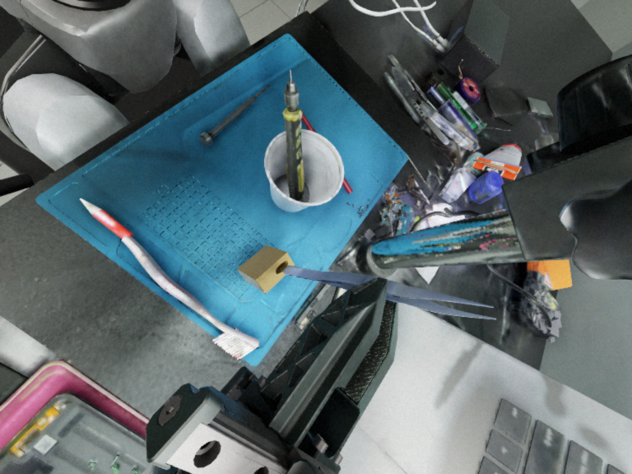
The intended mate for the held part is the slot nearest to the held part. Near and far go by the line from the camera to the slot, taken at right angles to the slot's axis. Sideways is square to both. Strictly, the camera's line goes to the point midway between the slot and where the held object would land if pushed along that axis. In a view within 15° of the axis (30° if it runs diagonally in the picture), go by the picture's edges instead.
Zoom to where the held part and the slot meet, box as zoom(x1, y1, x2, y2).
zoom(250, 220, 350, 320)
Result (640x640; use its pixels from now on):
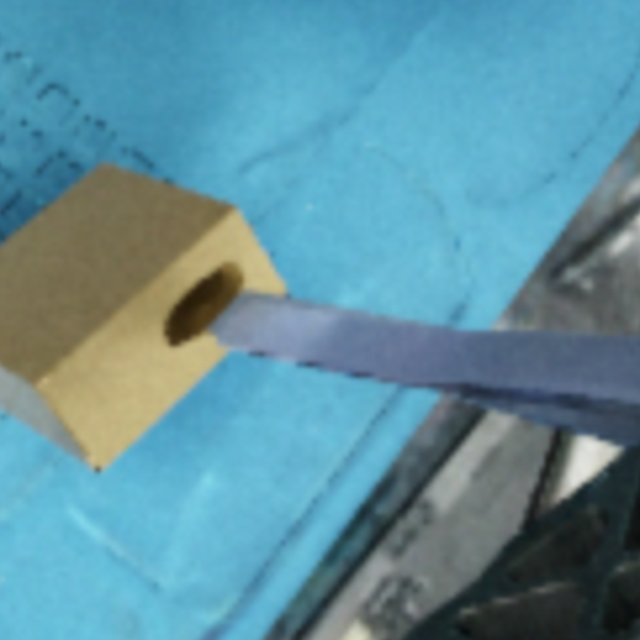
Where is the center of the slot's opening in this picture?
[204, 305]
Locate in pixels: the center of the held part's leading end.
[227, 313]
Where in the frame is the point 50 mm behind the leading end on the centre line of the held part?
[503, 374]
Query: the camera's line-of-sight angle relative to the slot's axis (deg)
35 deg
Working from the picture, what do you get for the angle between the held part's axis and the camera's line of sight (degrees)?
36 deg
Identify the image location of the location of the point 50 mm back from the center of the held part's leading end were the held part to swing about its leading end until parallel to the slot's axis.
[491, 428]
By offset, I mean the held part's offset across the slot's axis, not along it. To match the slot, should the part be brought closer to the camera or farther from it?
Farther
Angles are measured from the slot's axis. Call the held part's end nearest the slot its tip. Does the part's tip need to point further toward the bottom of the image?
No
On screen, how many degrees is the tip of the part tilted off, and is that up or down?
6°, down
